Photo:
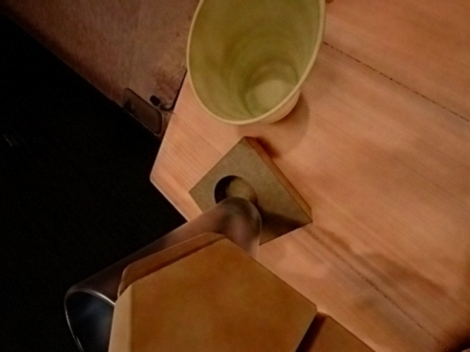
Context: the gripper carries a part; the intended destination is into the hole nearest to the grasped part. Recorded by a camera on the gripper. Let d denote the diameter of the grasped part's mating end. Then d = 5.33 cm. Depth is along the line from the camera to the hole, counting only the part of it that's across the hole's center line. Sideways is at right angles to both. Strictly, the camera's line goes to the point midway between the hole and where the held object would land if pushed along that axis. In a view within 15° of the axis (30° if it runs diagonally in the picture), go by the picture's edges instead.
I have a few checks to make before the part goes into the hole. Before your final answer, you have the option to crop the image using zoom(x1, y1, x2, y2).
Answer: zoom(170, 140, 310, 280)
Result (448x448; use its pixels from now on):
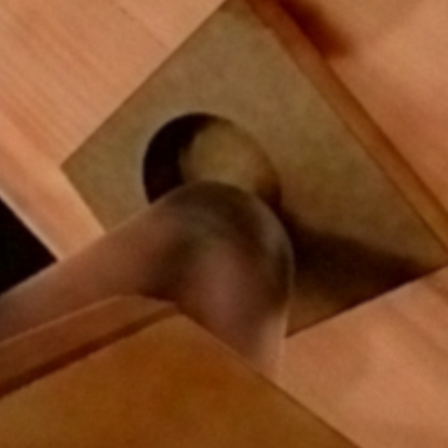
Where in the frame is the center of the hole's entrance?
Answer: [207, 187]
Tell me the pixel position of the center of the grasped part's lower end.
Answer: [220, 248]
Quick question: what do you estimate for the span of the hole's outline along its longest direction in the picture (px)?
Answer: 155
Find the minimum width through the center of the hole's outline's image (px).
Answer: 127
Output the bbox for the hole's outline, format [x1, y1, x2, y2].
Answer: [142, 113, 280, 258]
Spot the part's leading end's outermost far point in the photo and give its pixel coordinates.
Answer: [178, 288]
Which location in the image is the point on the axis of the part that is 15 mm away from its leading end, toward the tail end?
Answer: [203, 274]
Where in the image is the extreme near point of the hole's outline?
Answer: [254, 136]
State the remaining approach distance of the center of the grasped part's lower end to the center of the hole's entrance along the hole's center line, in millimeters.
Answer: 20.1 mm
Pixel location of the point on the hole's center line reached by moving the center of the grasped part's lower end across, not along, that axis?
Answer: [180, 210]
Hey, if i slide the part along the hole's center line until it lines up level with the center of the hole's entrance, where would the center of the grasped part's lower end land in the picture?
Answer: [242, 221]
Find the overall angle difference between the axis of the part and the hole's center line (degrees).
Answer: 5
